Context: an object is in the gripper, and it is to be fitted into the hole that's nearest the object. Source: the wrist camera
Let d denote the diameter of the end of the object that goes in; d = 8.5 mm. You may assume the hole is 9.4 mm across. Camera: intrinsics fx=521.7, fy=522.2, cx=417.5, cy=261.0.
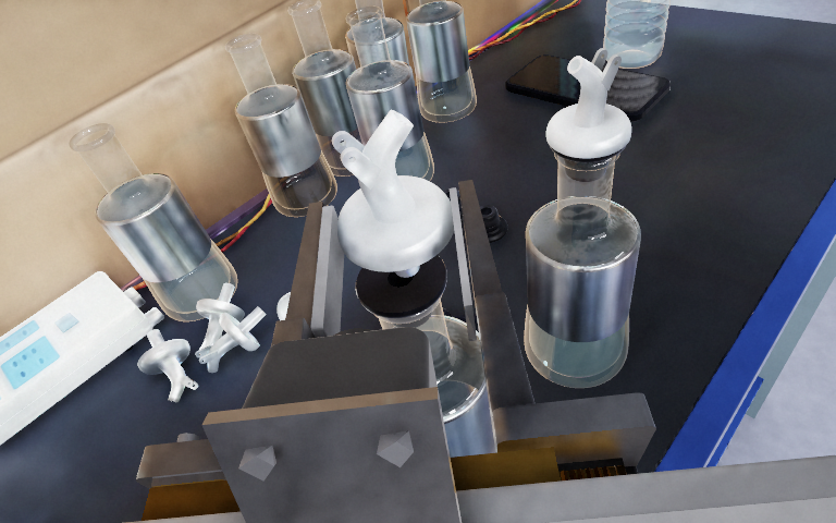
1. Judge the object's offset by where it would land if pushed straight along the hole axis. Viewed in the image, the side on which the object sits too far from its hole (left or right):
Right

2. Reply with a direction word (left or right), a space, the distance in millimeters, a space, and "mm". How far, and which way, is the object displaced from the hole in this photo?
right 3 mm

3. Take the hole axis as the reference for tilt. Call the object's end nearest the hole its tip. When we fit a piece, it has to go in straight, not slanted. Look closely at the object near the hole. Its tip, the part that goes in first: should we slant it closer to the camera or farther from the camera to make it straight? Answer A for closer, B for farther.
A

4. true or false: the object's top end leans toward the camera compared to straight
true

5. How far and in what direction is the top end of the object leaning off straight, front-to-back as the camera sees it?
4° toward the camera

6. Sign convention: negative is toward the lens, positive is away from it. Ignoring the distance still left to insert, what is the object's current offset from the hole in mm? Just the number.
-10
